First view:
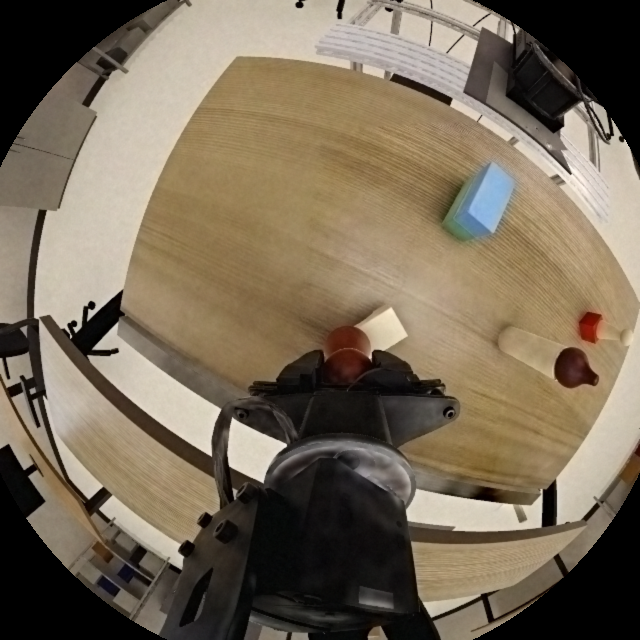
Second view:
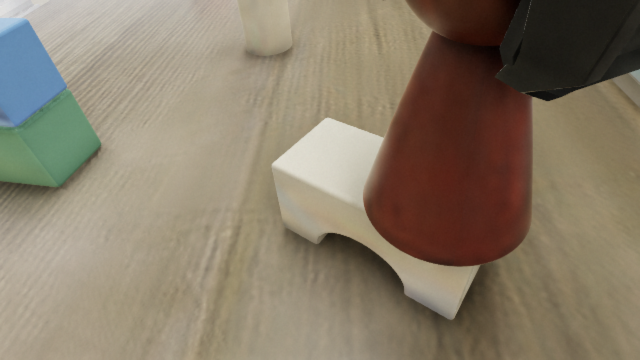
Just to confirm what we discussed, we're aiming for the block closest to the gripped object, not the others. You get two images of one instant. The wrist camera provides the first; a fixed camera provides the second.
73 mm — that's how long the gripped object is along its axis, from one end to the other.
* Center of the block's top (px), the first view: (368, 340)
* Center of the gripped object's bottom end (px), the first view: (347, 348)
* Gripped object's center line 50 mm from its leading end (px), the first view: (348, 370)
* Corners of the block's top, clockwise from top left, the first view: (328, 345), (391, 306), (408, 335), (347, 372)
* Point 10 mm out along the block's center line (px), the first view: (369, 344)
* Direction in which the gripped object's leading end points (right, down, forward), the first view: [0.10, -0.16, 0.98]
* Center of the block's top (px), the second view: (385, 173)
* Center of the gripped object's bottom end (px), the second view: (442, 201)
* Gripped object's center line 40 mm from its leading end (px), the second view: (477, 43)
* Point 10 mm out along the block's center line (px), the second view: (387, 145)
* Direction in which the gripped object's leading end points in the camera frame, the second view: [0.07, 0.72, 0.69]
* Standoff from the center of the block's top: 3 mm
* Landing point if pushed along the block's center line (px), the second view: (440, 210)
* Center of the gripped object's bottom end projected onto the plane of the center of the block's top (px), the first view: (347, 347)
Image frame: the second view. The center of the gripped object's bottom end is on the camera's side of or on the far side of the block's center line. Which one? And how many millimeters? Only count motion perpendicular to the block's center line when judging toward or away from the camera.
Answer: Camera's side, 11 mm
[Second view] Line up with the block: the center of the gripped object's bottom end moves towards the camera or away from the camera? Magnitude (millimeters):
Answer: Away, 11 mm
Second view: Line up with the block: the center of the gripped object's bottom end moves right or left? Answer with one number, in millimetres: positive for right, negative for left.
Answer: -15
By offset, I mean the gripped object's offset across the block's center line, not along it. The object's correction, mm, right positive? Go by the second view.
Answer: -15 mm
